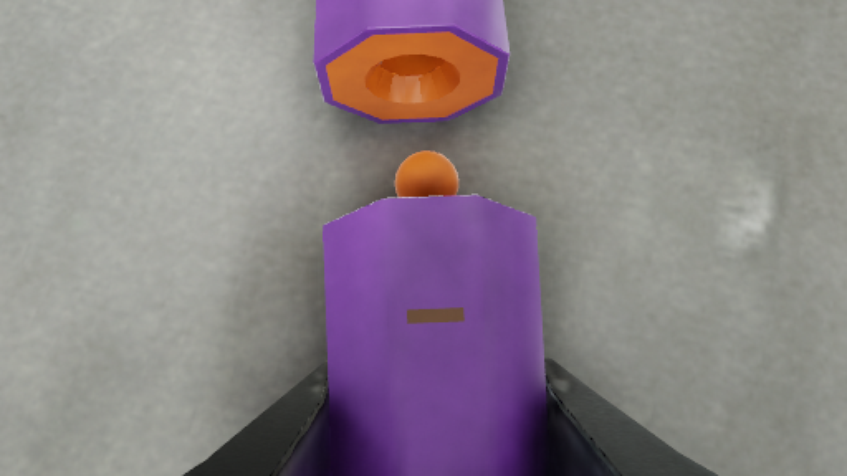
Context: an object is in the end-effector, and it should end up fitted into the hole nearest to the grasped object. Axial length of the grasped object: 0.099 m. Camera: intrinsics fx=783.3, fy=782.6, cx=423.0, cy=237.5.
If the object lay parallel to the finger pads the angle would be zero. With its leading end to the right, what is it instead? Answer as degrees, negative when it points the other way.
-1

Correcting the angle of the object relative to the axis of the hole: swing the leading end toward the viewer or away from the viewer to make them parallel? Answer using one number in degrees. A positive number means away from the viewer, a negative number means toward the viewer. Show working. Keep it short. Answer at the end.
If it were straight, the object would be seen about 66° from end-on
It's seen about 64° from end-on
Its tail end leans 66 - 64 = 2° toward the viewer, so its leading end points away from the viewer
So: -2

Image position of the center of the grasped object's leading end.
(425, 154)

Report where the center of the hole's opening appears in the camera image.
(412, 79)

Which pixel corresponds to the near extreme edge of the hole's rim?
(411, 55)

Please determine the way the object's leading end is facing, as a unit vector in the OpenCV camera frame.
[-0.04, -0.94, 0.34]

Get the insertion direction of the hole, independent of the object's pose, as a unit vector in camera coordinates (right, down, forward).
[-0.05, -0.95, 0.31]

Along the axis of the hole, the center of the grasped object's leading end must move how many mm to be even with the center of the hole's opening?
15.2 mm

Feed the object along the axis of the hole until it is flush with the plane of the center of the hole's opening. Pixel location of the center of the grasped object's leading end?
(421, 77)

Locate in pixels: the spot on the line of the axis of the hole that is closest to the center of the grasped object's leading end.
(416, 156)

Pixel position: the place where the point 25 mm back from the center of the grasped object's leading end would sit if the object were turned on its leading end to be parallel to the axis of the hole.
(432, 293)
